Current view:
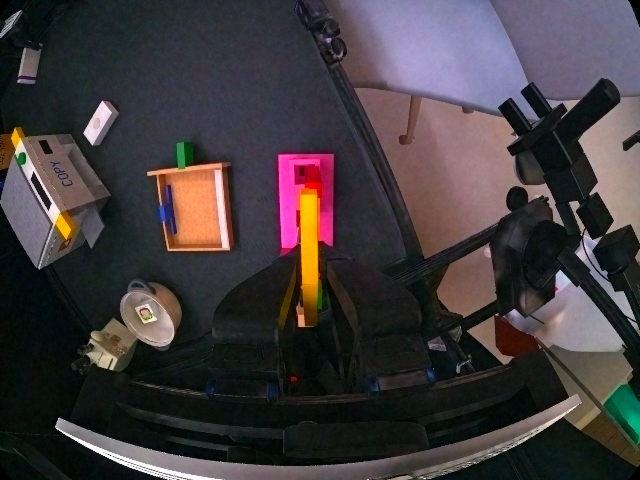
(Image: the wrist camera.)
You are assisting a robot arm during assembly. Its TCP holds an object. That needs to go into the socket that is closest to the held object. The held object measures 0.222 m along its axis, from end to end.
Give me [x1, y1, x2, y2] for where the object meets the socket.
[280, 110, 380, 210]
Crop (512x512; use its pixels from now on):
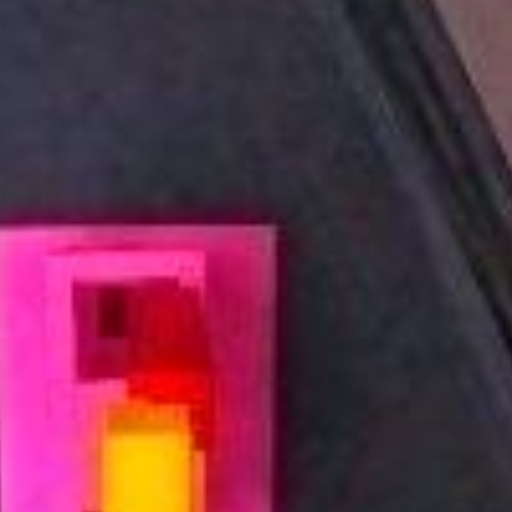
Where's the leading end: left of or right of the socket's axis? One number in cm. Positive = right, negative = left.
0.81
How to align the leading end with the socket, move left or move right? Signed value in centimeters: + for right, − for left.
-0.81
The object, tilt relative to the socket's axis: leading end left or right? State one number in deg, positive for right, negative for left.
-1
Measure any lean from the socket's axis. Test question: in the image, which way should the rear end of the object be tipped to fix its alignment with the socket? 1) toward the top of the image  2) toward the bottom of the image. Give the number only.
1
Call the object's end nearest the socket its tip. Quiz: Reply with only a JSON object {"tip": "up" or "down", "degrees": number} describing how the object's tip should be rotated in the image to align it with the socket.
{"tip": "down", "degrees": 11}
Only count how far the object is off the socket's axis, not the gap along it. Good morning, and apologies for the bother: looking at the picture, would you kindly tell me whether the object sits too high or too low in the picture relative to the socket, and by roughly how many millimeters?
Too high, by 2.1 mm
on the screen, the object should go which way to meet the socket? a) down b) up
a
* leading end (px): (163, 321)
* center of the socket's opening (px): (125, 330)
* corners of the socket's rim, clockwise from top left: (74, 281), (176, 279), (177, 380), (75, 381)
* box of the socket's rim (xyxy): [74, 279, 177, 381]
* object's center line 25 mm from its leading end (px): (166, 355)
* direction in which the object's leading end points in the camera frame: [-0.05, -0.49, 0.87]
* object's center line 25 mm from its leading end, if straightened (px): (163, 331)
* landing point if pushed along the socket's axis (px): (163, 320)
